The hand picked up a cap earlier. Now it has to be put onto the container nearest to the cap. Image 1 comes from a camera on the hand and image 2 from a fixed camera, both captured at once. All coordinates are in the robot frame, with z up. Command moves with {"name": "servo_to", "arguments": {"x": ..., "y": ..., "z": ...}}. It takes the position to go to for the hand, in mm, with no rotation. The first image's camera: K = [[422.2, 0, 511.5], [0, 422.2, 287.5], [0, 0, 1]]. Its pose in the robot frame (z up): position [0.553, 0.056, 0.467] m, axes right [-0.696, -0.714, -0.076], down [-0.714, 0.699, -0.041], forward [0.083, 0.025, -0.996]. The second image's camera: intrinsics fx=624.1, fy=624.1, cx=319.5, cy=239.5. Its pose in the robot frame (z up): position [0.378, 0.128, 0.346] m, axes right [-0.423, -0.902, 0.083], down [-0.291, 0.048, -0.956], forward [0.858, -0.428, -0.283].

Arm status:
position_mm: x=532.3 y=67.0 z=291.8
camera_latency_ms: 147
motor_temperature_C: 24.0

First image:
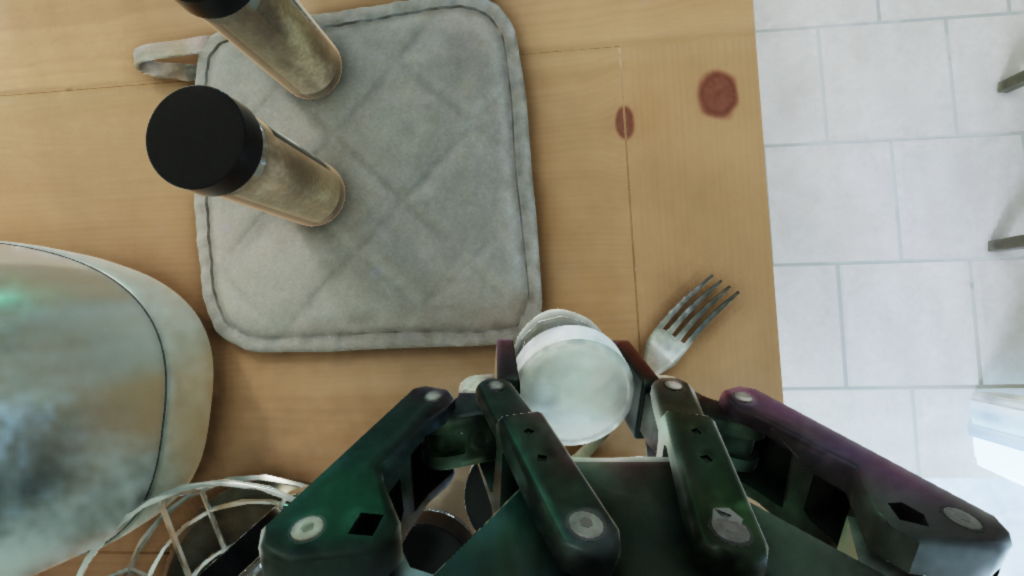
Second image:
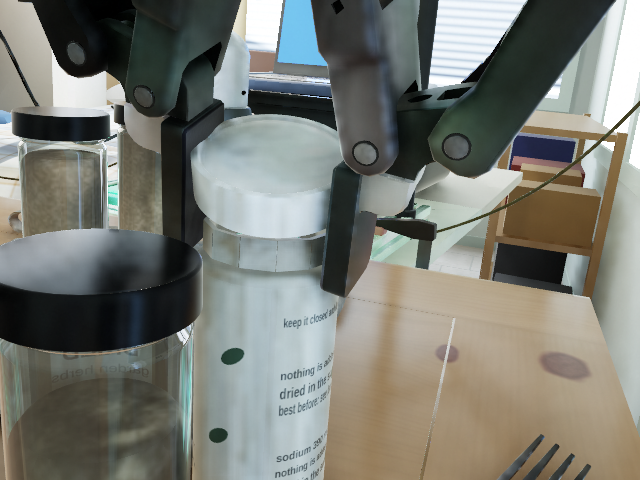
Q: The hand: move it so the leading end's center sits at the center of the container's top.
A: {"name": "servo_to", "arguments": {"x": 536.5, "y": 65.7, "z": 282.1}}
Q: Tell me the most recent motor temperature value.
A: 24.0 C
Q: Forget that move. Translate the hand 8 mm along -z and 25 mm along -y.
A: {"name": "servo_to", "arguments": {"x": 532.3, "y": 42.0, "z": 283.8}}
